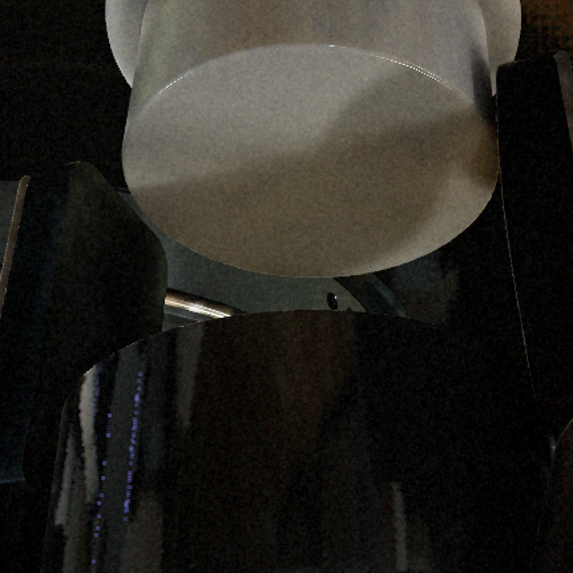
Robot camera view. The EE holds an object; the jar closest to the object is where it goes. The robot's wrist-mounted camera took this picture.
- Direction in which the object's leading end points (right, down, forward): [-0.04, -0.78, 0.62]
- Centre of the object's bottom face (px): [307, 430]
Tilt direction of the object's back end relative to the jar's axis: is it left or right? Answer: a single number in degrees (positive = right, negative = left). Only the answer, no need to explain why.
1
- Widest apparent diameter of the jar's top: 379 px
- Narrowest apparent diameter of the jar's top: 230 px
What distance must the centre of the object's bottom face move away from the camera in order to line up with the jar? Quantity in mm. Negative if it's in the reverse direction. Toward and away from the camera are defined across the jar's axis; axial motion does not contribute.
-6.7
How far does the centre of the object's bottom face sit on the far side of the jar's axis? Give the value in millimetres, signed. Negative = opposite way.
6.7
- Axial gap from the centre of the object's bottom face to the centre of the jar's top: 24.8 mm
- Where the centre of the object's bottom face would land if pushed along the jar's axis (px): [312, 215]
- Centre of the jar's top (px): [311, 177]
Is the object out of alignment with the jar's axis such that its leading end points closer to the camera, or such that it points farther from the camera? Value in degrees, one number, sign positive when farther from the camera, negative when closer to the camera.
-1
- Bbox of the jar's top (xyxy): [122, 47, 500, 278]
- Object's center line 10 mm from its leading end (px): [307, 536]
